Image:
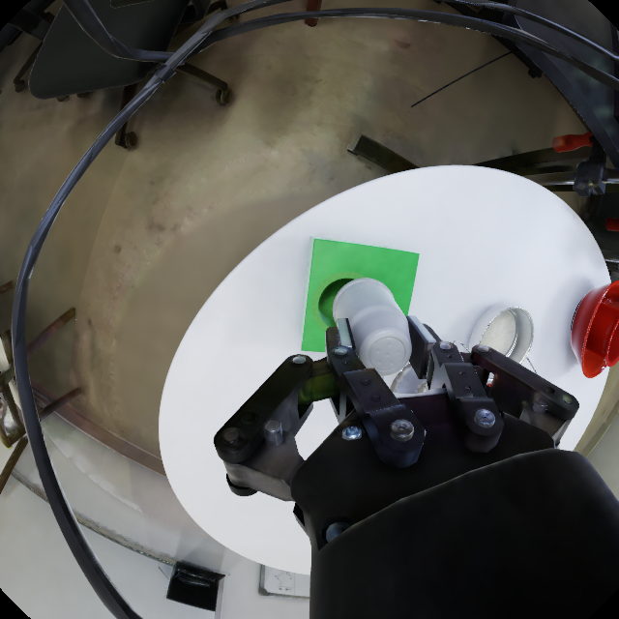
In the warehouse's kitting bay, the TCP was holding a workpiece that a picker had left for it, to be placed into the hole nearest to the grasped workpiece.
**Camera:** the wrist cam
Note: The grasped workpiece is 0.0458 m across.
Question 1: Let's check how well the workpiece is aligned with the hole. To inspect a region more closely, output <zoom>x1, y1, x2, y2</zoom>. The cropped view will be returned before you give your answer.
<zoom>260, 220, 420, 380</zoom>
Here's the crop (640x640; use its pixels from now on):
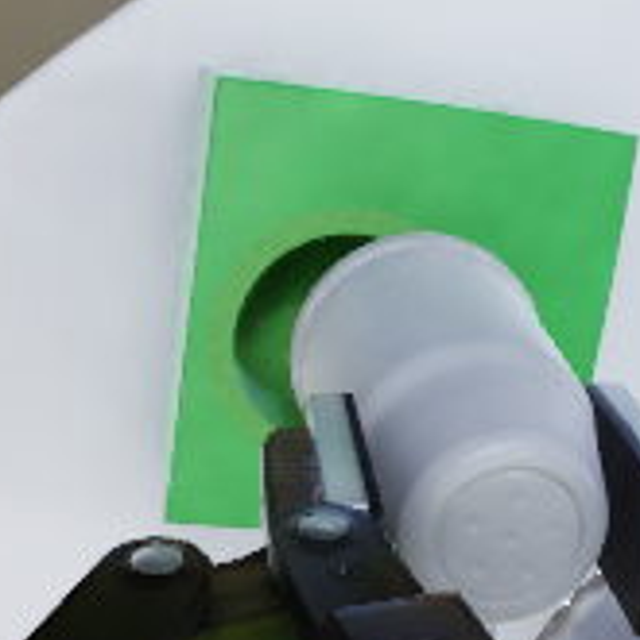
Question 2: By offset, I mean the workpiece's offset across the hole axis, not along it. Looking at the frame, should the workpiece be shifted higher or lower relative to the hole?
Lower
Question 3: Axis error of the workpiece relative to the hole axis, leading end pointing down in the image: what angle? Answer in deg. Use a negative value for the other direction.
-2
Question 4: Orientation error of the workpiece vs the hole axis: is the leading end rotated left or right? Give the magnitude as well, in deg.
Right, 5 degrees
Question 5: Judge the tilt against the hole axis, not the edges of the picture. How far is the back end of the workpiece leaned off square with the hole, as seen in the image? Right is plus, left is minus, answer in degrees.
-5°
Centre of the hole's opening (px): (344, 342)
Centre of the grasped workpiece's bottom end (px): (415, 353)
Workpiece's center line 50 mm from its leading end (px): (473, 467)
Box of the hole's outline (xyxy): [233, 234, 451, 445]
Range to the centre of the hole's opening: 24.1 cm
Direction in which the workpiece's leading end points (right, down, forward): [0.01, -0.33, 0.95]
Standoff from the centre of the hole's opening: 33 mm
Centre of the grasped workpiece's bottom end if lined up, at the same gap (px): (379, 394)
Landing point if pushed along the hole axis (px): (375, 306)
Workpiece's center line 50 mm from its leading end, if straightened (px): (502, 457)
